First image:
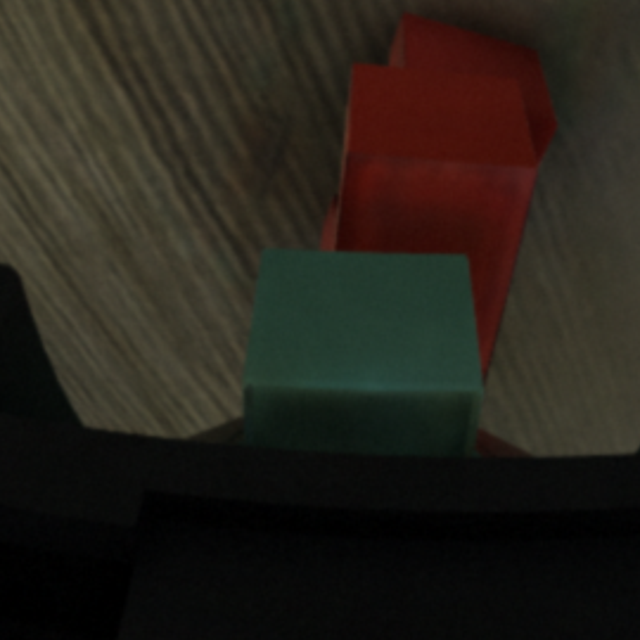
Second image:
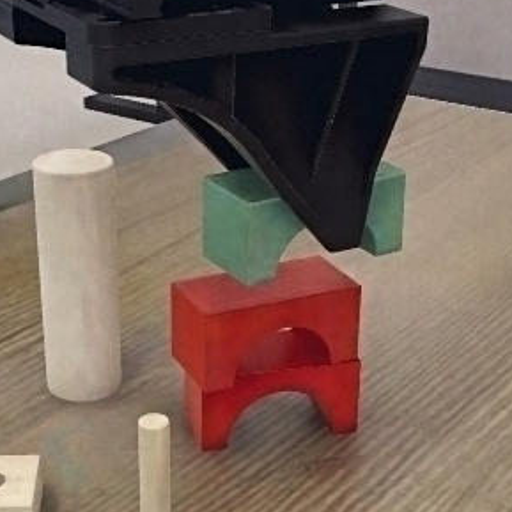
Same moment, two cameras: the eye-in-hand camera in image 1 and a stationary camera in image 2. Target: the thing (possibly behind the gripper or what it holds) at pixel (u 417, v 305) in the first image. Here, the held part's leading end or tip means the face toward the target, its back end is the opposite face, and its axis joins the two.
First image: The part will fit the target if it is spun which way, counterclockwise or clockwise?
clockwise
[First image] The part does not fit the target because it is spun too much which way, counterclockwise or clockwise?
counterclockwise
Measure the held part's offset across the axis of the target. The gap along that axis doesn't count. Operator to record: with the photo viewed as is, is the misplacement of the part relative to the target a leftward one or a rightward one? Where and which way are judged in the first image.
Leftward
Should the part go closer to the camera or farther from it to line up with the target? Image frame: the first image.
Closer
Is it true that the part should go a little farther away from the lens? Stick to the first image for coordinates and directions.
No
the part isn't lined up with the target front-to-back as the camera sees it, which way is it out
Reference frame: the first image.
back, away from the camera
